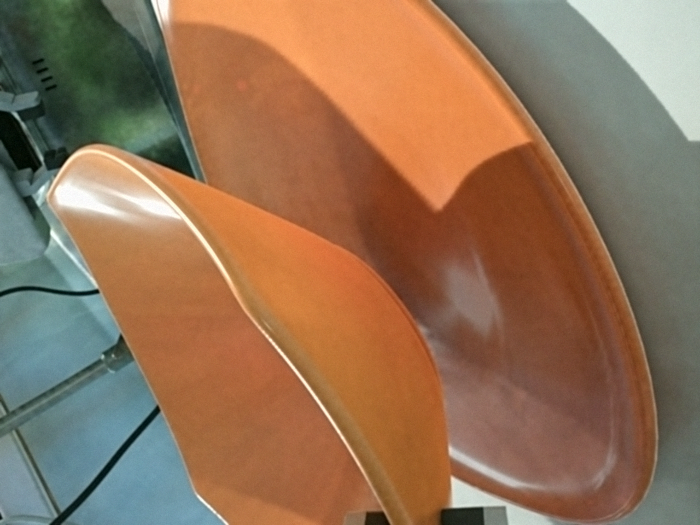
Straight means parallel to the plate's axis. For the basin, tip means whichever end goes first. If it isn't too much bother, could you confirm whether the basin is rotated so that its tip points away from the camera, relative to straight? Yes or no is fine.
Yes

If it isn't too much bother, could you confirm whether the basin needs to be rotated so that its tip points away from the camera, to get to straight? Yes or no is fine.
No

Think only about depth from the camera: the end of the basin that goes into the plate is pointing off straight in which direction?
Away from the camera

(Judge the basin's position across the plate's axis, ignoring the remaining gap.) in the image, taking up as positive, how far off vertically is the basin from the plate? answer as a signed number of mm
-30.8 mm

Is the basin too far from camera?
No

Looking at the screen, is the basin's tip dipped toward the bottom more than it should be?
Yes
